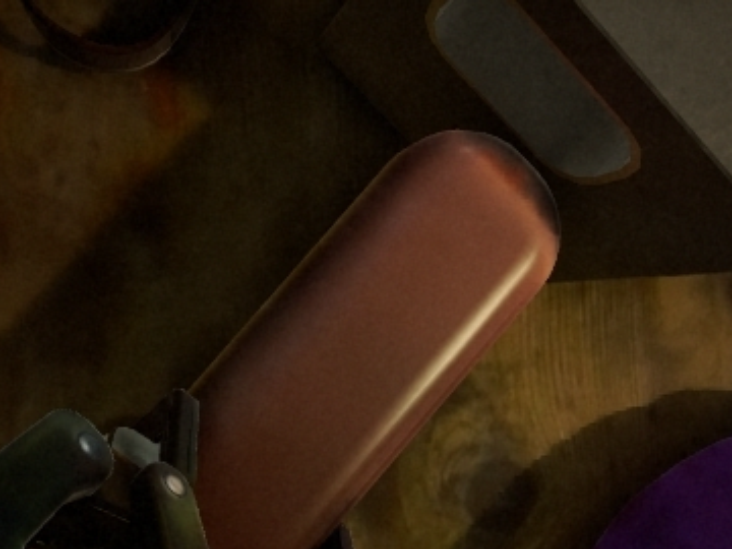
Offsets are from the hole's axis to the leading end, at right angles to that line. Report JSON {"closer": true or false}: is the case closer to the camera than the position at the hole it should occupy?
{"closer": false}

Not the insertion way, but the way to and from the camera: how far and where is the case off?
24.8 mm too far from the camera

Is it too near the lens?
No
